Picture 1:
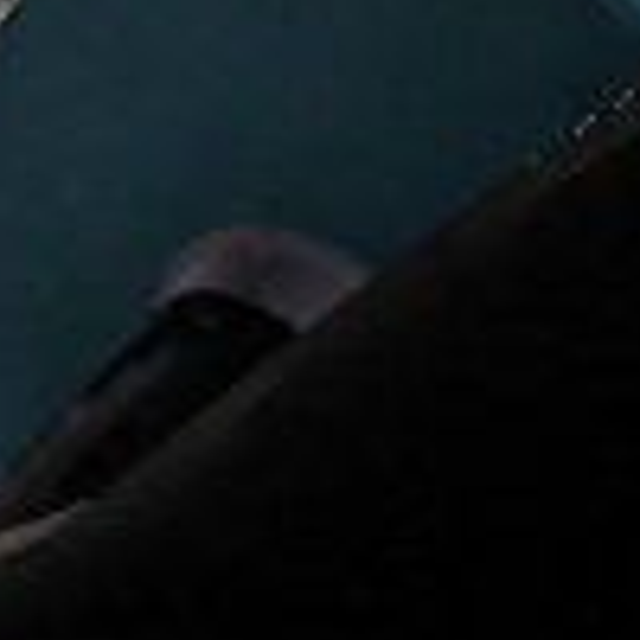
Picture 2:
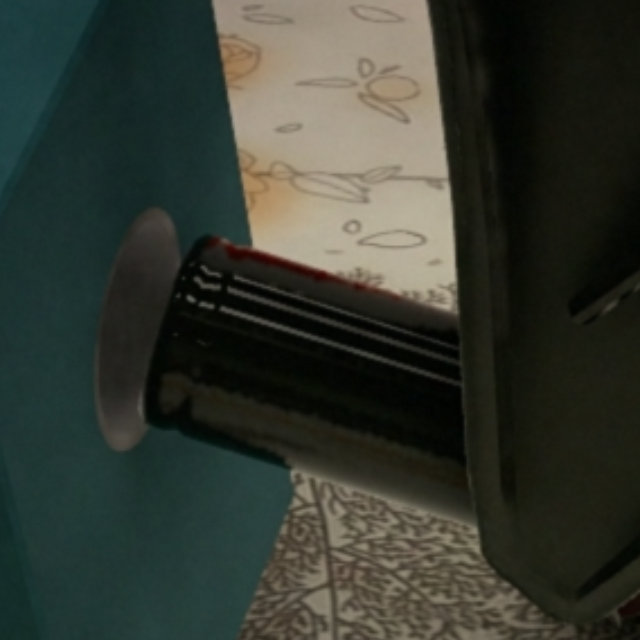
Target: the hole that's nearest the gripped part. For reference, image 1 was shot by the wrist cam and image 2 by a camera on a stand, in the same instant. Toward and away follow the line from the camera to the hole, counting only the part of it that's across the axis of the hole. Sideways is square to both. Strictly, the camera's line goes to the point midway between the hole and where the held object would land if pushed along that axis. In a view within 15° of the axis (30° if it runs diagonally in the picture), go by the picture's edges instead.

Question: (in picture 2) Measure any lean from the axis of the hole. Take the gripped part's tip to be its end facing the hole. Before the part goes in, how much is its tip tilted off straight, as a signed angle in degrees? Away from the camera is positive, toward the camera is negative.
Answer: -13°
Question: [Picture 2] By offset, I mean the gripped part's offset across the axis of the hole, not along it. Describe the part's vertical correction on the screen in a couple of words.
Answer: Move it down
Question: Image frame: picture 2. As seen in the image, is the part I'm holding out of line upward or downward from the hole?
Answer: upward
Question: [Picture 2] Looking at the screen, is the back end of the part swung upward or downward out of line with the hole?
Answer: downward
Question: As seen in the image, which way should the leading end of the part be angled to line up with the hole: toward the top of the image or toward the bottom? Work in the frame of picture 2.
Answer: bottom
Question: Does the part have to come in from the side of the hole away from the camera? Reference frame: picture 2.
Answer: No
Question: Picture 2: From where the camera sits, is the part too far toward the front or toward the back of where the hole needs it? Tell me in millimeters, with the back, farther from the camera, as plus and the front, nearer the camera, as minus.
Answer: -2 mm
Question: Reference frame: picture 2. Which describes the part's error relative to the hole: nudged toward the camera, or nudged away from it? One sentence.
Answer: It's nudged toward the camera.
